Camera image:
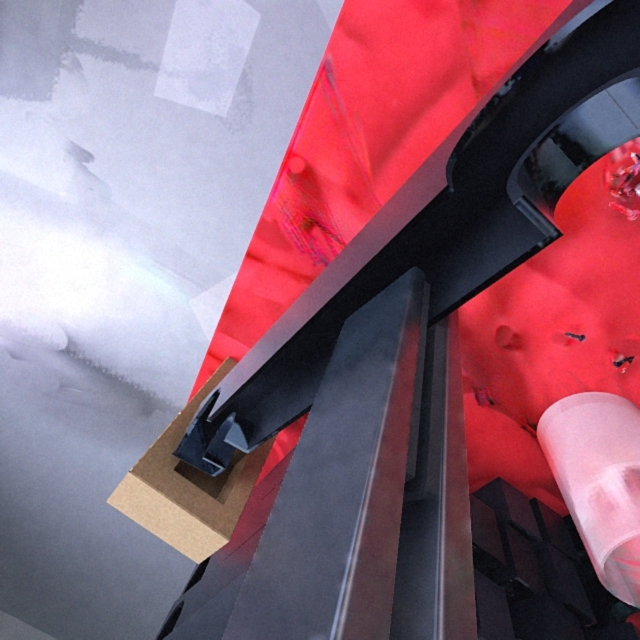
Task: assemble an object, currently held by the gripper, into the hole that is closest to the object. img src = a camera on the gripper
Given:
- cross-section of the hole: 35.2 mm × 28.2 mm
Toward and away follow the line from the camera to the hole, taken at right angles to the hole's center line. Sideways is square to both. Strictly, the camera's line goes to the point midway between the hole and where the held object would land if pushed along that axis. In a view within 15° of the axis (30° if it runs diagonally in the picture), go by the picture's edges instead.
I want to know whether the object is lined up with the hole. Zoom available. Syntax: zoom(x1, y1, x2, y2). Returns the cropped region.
zoom(50, 220, 360, 530)
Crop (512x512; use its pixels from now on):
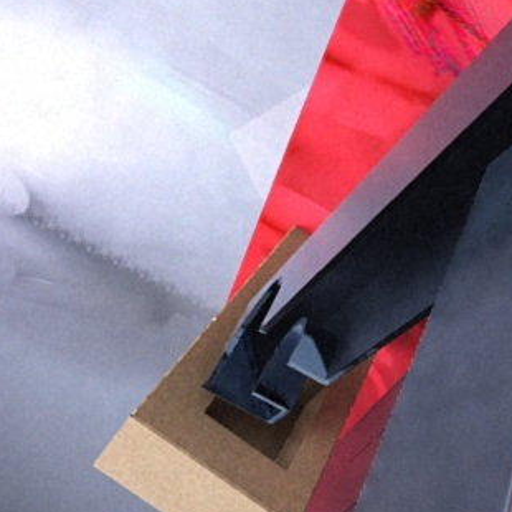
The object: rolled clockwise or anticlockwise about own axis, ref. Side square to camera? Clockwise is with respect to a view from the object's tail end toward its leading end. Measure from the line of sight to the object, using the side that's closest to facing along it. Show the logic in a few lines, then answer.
Across its leading end, its midline runs from (226,341) to (292,377)
Square to the camera, that would run from (235,331) to (285,388)
So it's rolled about 21° anticlockwise
Final answer: Anticlockwise
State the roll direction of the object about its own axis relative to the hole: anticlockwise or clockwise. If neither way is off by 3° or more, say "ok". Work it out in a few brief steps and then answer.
Across its leading end, its midline runs from (226,341) to (292,377)
Matched to the hole, that would run from (230,336) to (290,382)
So it's rolled about 8° anticlockwise
Final answer: Anticlockwise
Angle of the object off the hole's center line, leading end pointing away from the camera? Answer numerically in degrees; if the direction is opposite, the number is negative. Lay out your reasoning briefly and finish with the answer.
If it were straight, the object would be seen about 37° from end-on
It's seen about 28° from end-on
Its tail end leans 37 - 28 = 9° nearer to the camera, so its leading end points further from the camera
Final answer: 9
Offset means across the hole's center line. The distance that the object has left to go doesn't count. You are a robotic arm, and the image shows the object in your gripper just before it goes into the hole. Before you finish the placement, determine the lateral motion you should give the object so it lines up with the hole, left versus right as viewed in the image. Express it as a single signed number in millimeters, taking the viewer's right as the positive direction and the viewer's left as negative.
+10.1 mm
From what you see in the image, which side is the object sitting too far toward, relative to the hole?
The left
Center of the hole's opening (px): (276,392)
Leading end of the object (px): (260,360)
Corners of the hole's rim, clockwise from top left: (267,325), (336,376), (286,471), (203,412)
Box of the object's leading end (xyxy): [200, 301, 311, 424]
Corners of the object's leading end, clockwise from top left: (250,301), (311,336), (271,424), (200,387)
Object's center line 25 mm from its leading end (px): (295,328)
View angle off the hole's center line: 36°
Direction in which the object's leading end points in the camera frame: [-0.58, 0.55, 0.61]
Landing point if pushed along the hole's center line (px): (250,370)
